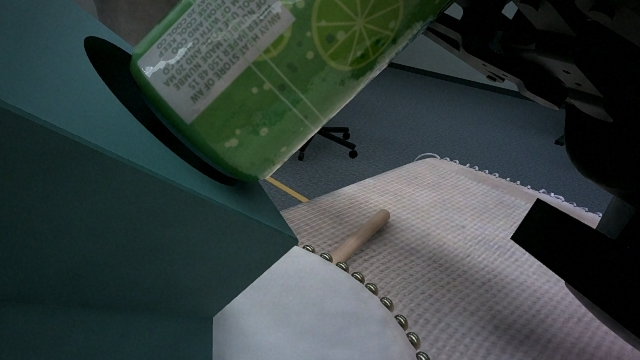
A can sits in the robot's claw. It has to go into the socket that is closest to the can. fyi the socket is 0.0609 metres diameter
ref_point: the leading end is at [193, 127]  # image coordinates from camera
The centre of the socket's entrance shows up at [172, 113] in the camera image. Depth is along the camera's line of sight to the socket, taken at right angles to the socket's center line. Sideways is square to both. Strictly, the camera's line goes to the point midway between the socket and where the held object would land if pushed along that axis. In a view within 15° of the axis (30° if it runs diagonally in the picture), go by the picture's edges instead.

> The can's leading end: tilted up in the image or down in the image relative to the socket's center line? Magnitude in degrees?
down, 1°
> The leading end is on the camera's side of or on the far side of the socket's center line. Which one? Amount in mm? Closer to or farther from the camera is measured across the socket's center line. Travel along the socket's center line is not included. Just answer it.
far side, 1.5 mm
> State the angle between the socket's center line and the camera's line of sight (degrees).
77°
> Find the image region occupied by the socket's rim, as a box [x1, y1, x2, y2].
[84, 36, 241, 185]
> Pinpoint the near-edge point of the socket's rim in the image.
[148, 130]
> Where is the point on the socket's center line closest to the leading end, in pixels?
[174, 110]
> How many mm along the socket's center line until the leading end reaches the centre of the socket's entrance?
1.1 mm
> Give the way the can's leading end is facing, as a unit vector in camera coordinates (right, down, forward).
[-0.73, 0.68, 0.10]
